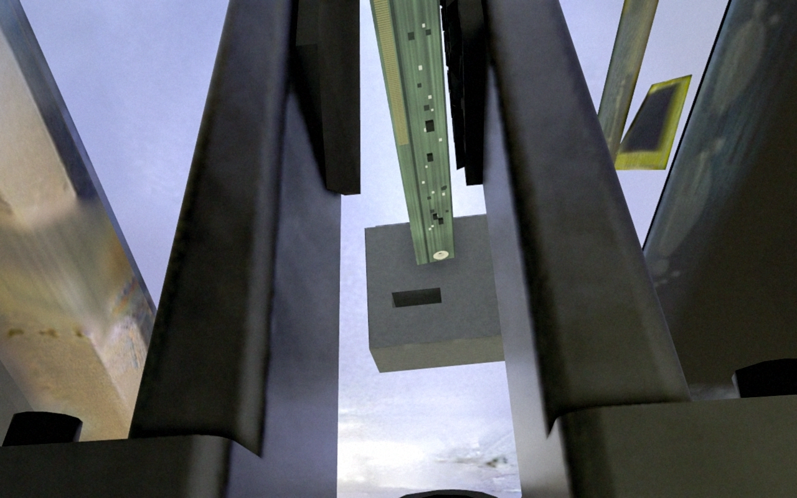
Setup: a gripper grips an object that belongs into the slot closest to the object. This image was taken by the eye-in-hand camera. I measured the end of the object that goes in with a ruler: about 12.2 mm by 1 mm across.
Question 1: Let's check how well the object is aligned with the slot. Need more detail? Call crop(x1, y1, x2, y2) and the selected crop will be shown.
crop(320, 180, 500, 360)
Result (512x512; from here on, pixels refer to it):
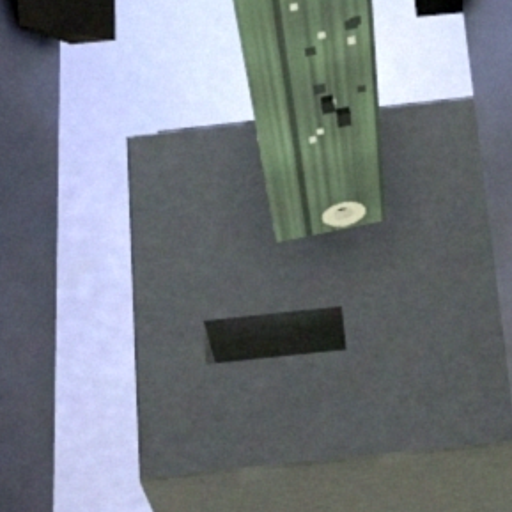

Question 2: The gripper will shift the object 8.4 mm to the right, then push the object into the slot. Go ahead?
No. That move goes the wrong way. Turn the object 6 deg clockwise, as seen from its back end. Shift the object 8.4 mm to the left. Then guide it straight in.
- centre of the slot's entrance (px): (274, 335)
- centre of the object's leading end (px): (330, 227)
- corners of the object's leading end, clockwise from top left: (274, 234), (384, 212), (386, 220), (276, 242)
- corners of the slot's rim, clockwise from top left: (202, 320), (342, 305), (346, 349), (205, 364)
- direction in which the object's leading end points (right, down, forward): [0.11, 0.49, 0.86]
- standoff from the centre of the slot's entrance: 23.6 mm
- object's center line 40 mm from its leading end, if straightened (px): (302, 13)
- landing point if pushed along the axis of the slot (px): (342, 321)
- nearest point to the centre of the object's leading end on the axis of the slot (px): (254, 243)
